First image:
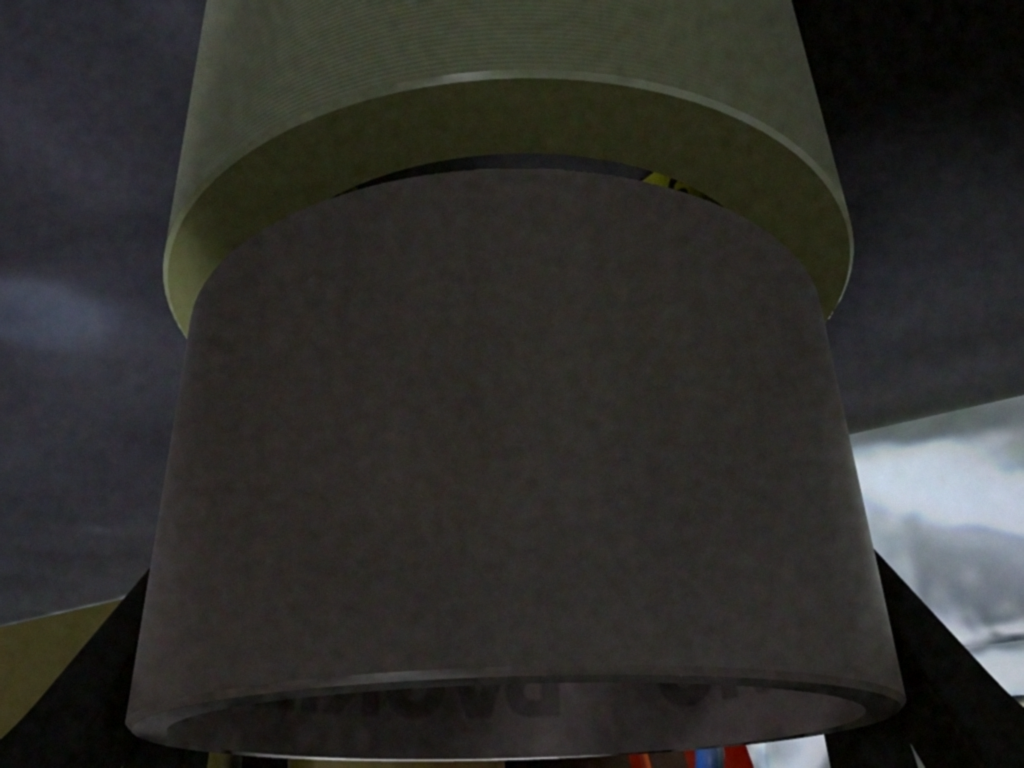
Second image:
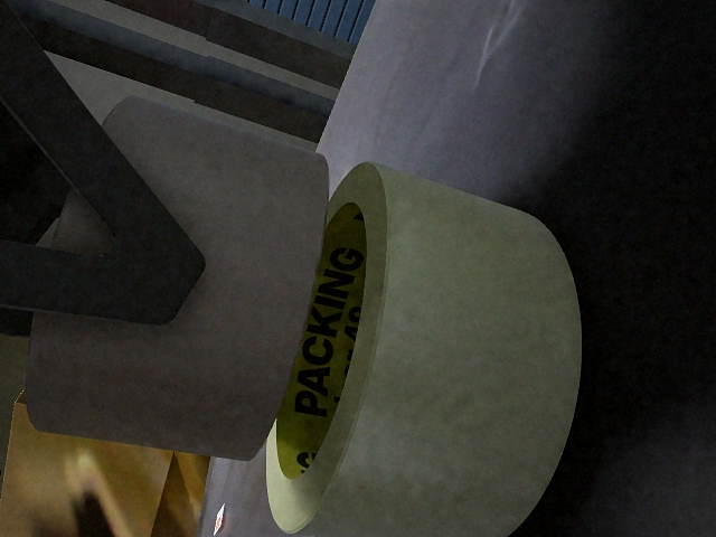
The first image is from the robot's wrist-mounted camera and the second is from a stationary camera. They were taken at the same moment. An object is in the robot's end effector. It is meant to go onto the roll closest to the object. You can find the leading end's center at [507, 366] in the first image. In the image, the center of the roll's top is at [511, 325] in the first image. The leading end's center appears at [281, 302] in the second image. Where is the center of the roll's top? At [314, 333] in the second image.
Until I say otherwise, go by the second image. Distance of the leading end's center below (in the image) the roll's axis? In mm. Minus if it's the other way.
-6.5

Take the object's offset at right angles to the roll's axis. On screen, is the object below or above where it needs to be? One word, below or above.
above

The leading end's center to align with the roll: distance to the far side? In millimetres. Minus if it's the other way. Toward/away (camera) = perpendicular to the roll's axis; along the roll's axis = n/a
-2.0

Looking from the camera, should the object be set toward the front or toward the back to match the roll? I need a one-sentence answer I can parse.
It should be set toward the front.

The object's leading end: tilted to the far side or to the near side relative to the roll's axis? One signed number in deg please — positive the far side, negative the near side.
-1

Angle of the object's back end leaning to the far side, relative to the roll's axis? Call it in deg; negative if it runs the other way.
1
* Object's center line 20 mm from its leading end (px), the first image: [511, 502]
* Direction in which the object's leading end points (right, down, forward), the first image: [-0.03, -0.89, 0.45]
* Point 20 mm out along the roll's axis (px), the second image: [243, 318]
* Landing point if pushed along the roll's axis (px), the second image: [318, 310]
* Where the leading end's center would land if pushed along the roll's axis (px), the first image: [504, 301]
